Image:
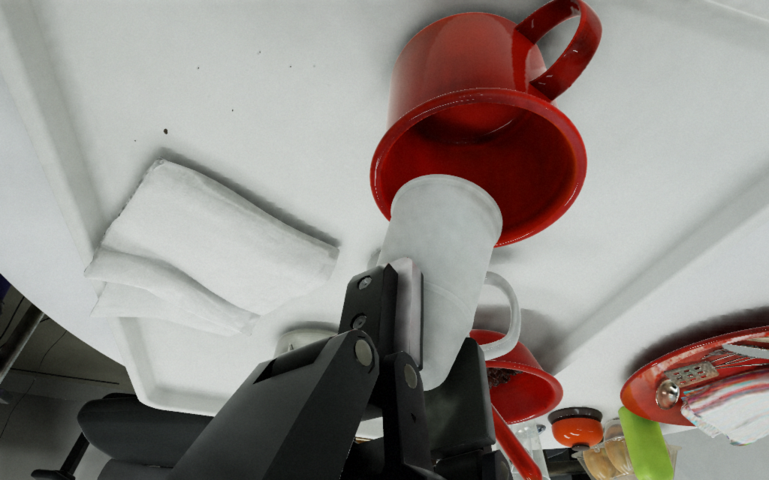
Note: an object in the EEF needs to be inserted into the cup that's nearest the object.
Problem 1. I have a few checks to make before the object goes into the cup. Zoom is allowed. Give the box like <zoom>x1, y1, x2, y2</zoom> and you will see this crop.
<zoom>240, 0, 690, 450</zoom>
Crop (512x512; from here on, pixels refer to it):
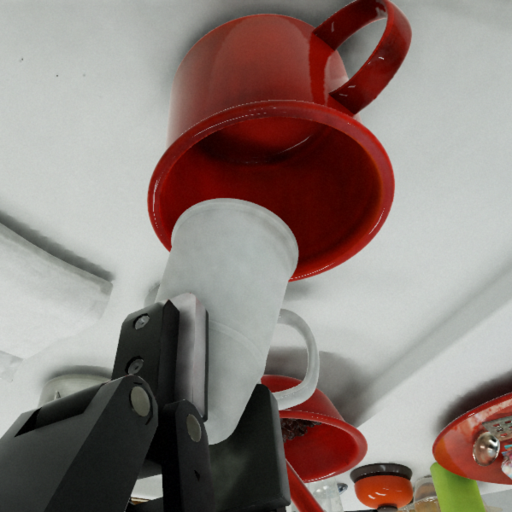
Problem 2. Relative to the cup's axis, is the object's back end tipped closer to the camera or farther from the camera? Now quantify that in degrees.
4 degrees closer
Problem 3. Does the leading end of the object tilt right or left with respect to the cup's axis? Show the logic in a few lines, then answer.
Leading end at [233, 247]
30 mm back along its center line: [215, 311]
If it were straight, that would be at [236, 316]
The difference has a component of 20.8 px left
At about 3.12 px/mm, that's 20.8 / 3.12 = 6.7 mm
Its back end leans asin(6.7 / 30) = 13° that way, so its leading end points right
So: right
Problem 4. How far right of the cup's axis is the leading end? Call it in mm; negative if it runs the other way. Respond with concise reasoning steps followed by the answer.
Leading end at [233, 247], cup at [266, 212]
Gap along the axis ≈ 18.6 mm
Pushed straight in, it lands at [232, 212]
Its miss has a component of 34.1 px left
Scale that way ≈ 2.66 px/mm
Offset = 34.1 / 2.66 = 12.8 mm
So: -12.8
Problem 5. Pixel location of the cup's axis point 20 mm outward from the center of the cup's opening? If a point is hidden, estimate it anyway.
[270, 251]
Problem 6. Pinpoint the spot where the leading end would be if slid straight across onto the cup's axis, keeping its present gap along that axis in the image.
[270, 248]
